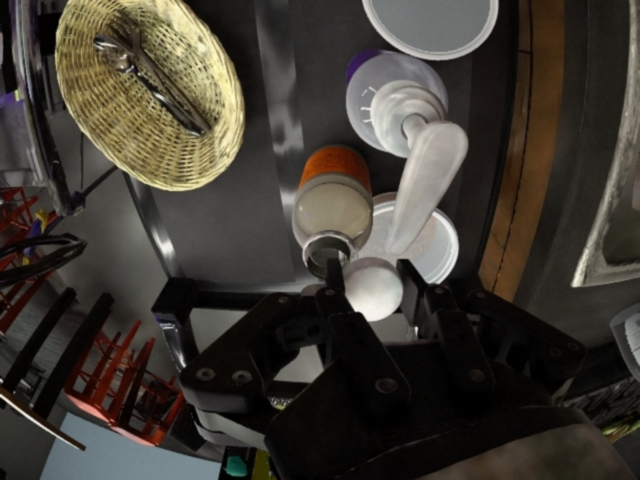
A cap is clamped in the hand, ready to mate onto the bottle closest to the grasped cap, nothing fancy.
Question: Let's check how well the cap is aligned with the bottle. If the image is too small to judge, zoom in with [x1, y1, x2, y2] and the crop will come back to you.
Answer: [240, 150, 470, 380]
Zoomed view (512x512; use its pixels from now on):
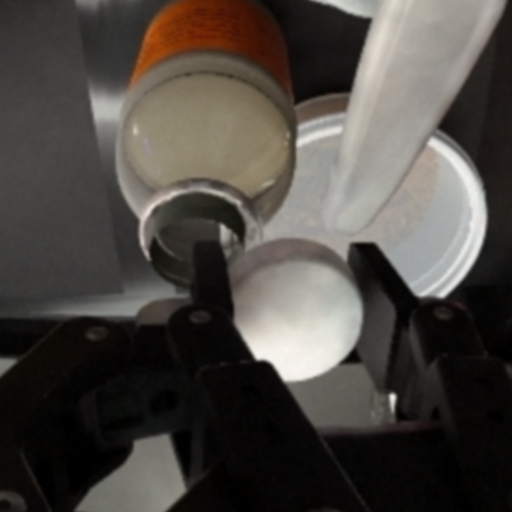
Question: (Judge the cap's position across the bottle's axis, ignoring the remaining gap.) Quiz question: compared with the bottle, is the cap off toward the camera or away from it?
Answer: Toward it
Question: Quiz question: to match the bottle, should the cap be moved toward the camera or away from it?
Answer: Away from it
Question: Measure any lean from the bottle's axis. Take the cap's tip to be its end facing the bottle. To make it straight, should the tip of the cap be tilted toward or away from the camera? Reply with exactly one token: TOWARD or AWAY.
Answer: TOWARD
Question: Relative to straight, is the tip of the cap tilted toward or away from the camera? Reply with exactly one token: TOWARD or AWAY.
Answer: AWAY
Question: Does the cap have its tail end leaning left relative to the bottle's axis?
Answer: no
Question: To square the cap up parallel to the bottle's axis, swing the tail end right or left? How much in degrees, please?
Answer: left, 3.9°
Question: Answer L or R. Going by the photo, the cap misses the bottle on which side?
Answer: R
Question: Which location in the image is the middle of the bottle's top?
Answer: (201, 239)
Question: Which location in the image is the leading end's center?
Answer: (287, 302)
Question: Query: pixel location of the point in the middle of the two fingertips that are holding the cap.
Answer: (281, 275)
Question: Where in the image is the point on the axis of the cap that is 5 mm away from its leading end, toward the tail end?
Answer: (290, 314)
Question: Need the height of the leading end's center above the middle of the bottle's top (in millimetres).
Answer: 30.6 mm
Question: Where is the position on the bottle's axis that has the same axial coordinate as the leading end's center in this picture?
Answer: (193, 318)
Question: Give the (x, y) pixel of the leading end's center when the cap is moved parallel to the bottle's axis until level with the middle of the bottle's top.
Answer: (283, 224)
